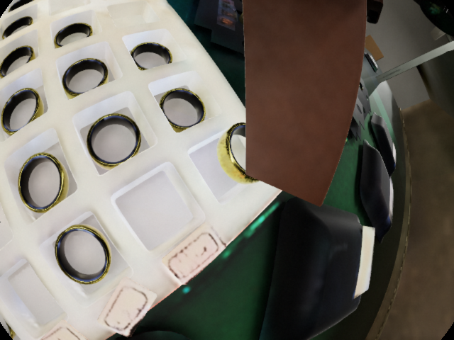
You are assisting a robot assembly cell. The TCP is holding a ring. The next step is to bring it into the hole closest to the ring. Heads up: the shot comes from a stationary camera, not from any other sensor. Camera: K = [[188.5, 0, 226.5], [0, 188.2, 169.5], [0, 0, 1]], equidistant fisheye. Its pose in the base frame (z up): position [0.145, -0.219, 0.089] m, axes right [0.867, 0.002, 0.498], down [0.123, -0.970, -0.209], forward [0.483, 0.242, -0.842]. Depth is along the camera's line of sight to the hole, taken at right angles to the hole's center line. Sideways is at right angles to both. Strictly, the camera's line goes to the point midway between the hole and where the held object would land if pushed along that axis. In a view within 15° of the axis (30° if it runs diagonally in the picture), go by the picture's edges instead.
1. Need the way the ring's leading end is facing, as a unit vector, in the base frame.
[-0.04, -0.11, -0.99]

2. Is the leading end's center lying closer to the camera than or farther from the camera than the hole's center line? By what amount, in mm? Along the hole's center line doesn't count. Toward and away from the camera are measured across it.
Farther, 0.1 mm
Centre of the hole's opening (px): (226, 163)
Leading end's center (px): (241, 156)
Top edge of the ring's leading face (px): (227, 131)
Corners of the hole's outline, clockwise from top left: (186, 151), (231, 126), (260, 174), (221, 206)
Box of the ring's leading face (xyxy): [215, 130, 263, 185]
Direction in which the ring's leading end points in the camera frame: [-0.53, 0.31, 0.79]
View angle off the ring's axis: 43.7 degrees
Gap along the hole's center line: 11.7 mm
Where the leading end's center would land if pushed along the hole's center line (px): (227, 163)
